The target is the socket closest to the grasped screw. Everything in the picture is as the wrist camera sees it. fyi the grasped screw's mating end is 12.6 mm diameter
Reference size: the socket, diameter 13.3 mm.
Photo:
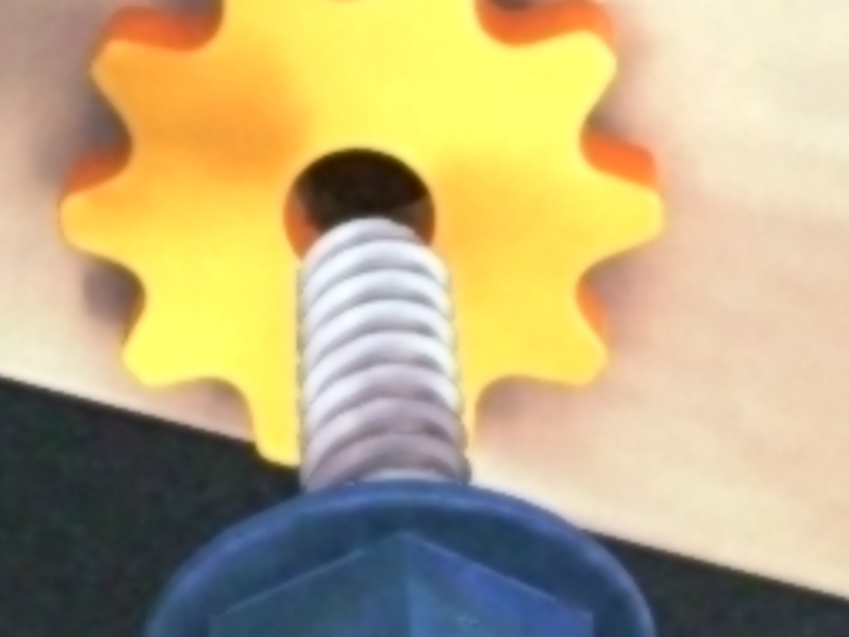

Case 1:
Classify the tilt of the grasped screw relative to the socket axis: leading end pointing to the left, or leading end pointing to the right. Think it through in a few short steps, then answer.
Leading end at (364, 273)
30 mm back along its center line: (378, 514)
If it were straight, that would be at (347, 463)
The difference has a component of 35.6 px to the right
At about 14.25 px/mm, that's 35.6 / 14.25 = 2.5 mm
Its rear end leans asin(2.5 / 30) = 5° that way, so its leading end points to the left
Final answer: Left

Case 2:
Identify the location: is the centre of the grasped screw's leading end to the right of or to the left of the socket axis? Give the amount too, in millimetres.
0.9 mm right

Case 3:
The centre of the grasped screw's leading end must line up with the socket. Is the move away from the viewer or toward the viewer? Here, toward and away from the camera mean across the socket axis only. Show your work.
Leading end at (364, 273), socket at (359, 219)
Gap along the axis ≈ 19.4 mm
Pushed straight in, it lands at (373, 175)
Its miss has a component of 45.1 px toward the viewer
Scale that way ≈ 10.42 px/mm
Offset = 45.1 / 10.42 = 4.3 mm
Final answer: Away

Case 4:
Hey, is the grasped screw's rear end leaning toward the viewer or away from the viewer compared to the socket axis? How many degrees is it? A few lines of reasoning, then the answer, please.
If it were straight, the grasped screw would be seen about 26° from end-on
It's seen about 35° from end-on
Its rear end leans 35 - 26 = 9° away from the viewer, so its leading end points toward the viewer
Final answer: 9° away

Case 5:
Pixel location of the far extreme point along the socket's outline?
(352, 287)

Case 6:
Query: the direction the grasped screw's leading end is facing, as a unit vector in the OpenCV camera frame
[-0.03, -0.65, 0.76]

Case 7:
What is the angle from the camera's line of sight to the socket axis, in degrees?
25

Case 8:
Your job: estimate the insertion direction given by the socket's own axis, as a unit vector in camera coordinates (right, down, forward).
[0.05, -0.53, 0.85]

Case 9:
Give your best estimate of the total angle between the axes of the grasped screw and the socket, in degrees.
9
